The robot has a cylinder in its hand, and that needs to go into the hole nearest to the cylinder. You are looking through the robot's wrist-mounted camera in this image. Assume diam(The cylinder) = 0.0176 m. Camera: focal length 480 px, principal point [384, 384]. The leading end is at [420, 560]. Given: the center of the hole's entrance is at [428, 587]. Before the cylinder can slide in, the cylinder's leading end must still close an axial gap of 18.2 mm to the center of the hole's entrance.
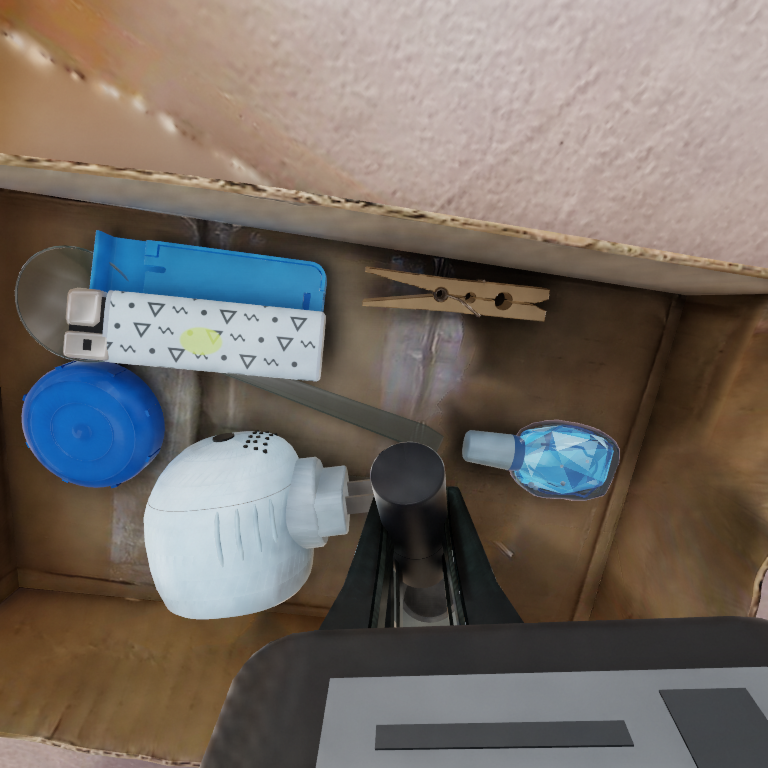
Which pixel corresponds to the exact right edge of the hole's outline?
[456, 584]
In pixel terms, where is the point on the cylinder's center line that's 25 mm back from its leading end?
[415, 522]
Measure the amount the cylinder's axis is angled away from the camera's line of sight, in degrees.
23
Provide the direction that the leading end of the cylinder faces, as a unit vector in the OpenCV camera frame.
[0.12, 0.68, 0.73]
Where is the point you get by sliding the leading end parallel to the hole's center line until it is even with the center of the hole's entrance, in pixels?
[424, 582]
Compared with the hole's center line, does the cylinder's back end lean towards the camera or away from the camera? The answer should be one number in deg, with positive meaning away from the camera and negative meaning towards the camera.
-1
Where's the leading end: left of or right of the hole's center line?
left
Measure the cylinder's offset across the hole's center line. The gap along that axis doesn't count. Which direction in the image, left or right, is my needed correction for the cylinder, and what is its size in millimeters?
Right, 1.3 mm
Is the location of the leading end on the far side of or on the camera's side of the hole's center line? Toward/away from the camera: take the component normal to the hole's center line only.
far side
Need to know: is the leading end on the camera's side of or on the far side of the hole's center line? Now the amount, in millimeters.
1.9 mm to the far side
